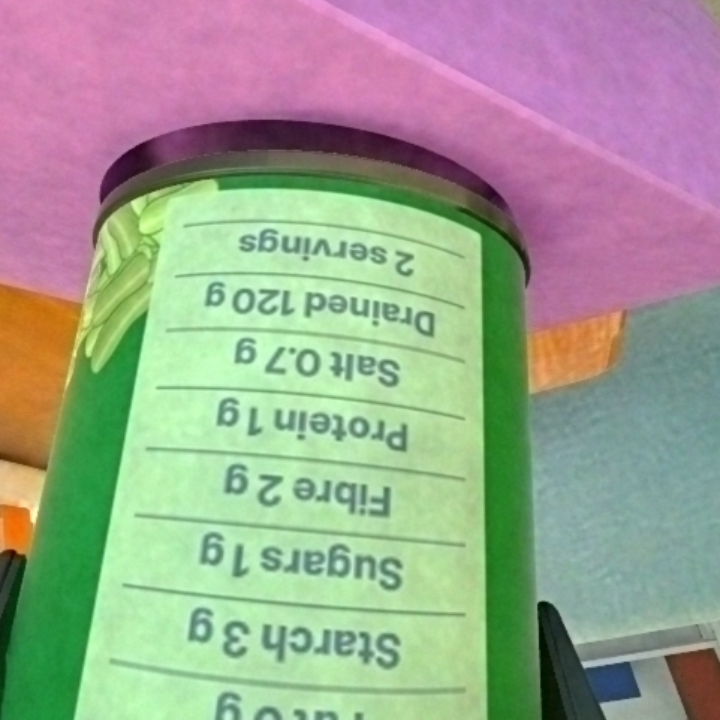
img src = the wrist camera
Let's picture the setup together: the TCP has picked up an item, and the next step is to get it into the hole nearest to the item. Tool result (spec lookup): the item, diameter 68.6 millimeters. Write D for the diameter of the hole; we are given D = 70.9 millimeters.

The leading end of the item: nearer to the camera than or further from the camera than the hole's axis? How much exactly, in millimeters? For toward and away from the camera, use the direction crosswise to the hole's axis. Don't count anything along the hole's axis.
nearer, 5 mm
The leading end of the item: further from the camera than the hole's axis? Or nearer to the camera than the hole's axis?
nearer
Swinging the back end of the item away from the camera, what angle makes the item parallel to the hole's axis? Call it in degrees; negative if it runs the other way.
0
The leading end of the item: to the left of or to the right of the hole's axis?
right
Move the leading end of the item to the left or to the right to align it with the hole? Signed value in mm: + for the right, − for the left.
-1
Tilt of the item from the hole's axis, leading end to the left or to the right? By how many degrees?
left, 1°
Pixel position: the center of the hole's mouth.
(306, 241)
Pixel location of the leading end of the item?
(310, 265)
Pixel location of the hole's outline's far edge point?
(299, 307)
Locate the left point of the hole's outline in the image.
(105, 218)
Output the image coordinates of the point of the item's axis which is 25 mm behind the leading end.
(296, 417)
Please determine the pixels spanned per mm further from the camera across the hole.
2.4
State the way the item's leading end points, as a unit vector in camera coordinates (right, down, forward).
[0.09, -0.93, 0.35]
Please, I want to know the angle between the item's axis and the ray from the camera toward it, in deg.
67°
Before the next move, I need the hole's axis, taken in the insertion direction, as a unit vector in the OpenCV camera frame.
[0.11, -0.93, 0.35]
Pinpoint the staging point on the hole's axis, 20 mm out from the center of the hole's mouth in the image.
(293, 351)
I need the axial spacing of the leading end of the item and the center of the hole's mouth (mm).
7 mm
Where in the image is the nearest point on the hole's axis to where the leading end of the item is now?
(302, 276)
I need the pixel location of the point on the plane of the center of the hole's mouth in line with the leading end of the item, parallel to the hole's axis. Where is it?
(314, 229)
